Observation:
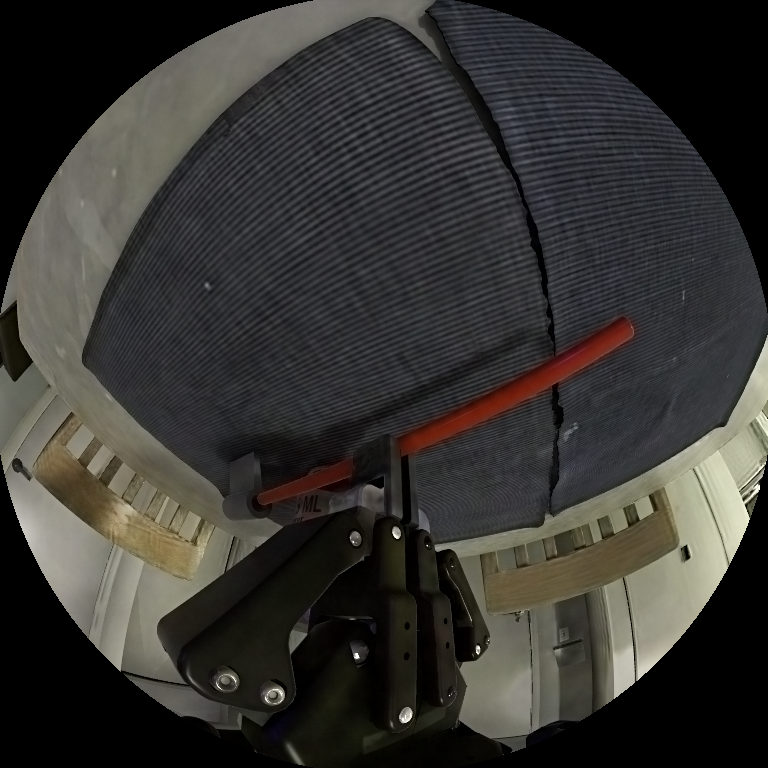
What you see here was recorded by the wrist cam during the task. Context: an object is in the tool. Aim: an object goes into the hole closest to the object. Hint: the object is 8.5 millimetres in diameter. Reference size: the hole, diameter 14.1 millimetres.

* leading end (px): (262,499)
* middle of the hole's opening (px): (259,503)
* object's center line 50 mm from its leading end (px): (302,485)
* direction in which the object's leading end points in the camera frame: [-0.78, 0.46, 0.43]
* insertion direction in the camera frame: [-0.82, 0.41, 0.40]
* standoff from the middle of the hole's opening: 7.7 mm
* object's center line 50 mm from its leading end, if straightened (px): (306,488)
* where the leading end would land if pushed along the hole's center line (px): (256,500)
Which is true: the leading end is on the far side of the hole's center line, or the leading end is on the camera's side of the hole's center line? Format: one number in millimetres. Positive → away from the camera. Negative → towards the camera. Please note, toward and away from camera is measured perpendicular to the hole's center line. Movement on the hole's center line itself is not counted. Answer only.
-1.8
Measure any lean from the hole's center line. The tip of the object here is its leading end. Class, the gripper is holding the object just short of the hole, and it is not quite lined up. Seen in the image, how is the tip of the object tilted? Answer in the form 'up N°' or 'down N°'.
down 3°
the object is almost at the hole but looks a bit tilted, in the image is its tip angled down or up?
its tip is angled down.
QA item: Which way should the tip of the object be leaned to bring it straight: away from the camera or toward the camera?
The tip should be leaned 3° toward the camera.
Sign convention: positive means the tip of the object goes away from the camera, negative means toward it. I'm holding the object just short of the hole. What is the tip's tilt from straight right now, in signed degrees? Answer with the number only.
3
